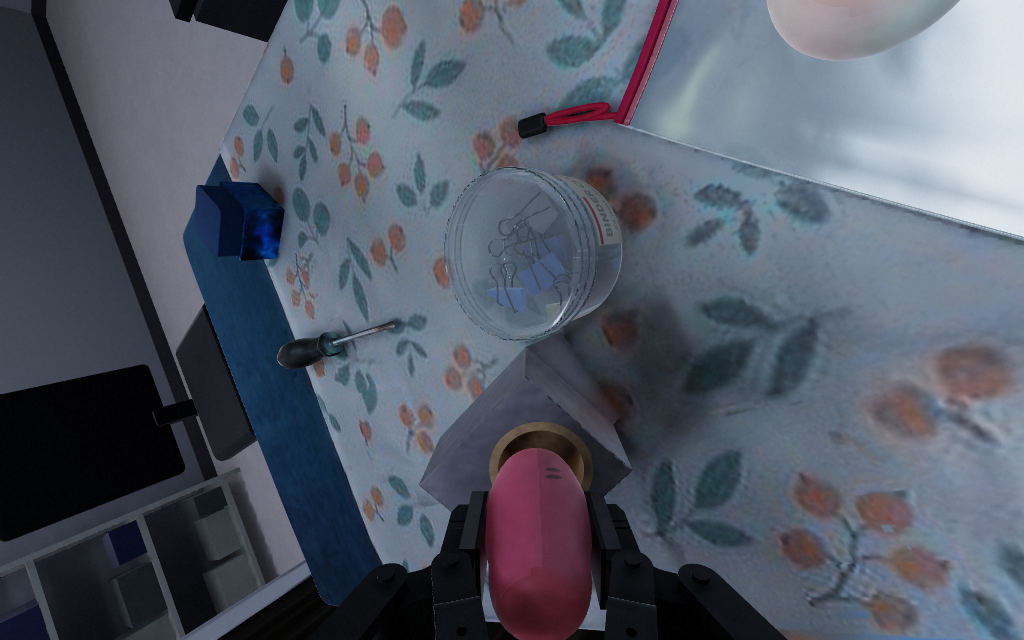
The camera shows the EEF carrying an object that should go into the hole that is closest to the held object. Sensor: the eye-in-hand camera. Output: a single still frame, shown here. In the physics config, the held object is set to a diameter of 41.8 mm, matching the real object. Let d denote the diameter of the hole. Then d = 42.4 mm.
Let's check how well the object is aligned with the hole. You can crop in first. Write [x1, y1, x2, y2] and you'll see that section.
[410, 300, 750, 640]
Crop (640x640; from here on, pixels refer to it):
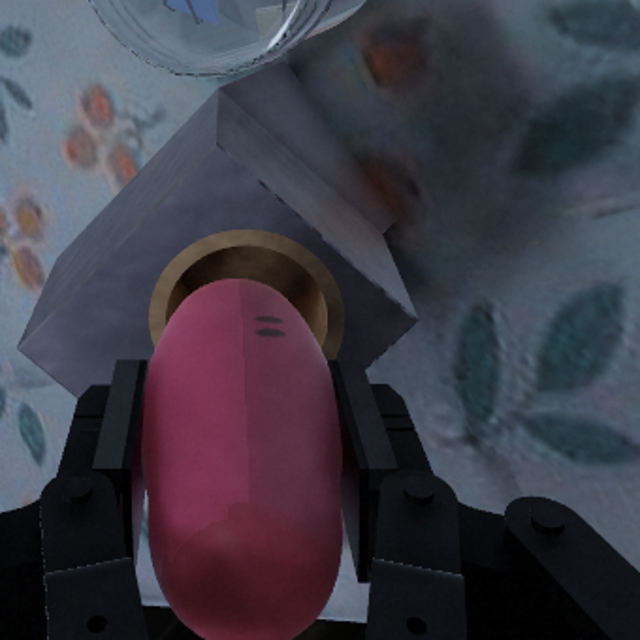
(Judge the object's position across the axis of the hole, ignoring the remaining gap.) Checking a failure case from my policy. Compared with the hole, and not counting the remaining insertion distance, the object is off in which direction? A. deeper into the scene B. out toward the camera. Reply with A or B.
B
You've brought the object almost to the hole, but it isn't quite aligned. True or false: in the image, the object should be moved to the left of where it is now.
False
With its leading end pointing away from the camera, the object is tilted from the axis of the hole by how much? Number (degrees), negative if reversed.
-0.3
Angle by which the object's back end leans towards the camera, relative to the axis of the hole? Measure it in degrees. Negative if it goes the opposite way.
-0.3
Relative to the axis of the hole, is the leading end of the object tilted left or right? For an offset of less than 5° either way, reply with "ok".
ok
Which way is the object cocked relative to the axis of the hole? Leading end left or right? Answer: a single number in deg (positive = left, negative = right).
0.8
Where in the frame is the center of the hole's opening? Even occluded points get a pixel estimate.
(246, 320)
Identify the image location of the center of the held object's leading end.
(236, 340)
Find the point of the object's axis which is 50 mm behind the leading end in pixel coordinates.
(243, 494)
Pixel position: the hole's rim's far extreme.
(248, 393)
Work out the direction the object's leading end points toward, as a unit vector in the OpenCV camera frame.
[0.03, -0.20, 0.98]
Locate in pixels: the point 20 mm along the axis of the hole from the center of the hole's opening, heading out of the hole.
(248, 365)
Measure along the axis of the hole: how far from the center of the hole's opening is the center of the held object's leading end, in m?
0.0163 m
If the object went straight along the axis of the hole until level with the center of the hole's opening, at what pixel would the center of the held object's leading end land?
(235, 306)
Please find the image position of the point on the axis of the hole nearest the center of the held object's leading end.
(247, 356)
